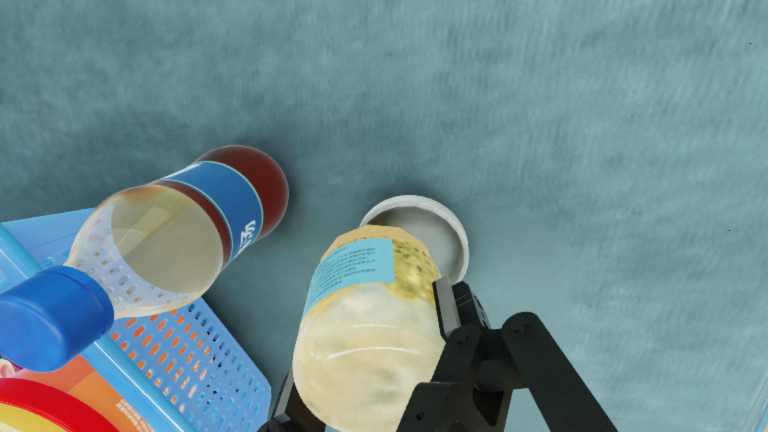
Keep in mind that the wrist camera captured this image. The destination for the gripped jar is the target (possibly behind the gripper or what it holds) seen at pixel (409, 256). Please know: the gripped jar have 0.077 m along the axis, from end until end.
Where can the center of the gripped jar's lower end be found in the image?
[377, 276]
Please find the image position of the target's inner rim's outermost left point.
[357, 241]
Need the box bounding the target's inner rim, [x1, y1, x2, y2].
[356, 206, 463, 301]
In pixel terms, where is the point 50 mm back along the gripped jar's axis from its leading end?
[377, 342]
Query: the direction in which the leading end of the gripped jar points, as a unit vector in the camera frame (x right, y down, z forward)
[-0.02, -0.44, 0.90]
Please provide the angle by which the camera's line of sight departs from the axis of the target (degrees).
28 degrees
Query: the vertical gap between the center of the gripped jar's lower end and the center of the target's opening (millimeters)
26.8 mm
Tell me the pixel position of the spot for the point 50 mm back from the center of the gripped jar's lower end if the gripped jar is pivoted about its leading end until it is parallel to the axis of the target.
[357, 335]
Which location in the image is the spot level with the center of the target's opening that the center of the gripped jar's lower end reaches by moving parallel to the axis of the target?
[384, 253]
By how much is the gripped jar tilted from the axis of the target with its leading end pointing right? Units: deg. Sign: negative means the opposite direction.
-10
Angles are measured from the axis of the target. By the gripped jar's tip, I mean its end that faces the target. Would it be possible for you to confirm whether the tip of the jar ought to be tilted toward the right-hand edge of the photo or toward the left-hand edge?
It ought to be tilted toward the right-hand edge.
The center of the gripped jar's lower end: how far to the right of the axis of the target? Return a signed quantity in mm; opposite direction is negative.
-14.4
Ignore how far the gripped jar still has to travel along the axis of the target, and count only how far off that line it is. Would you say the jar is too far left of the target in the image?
Yes
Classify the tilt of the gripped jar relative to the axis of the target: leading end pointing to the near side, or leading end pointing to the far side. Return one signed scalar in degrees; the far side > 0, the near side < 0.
-1
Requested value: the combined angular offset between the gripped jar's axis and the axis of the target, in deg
11 degrees
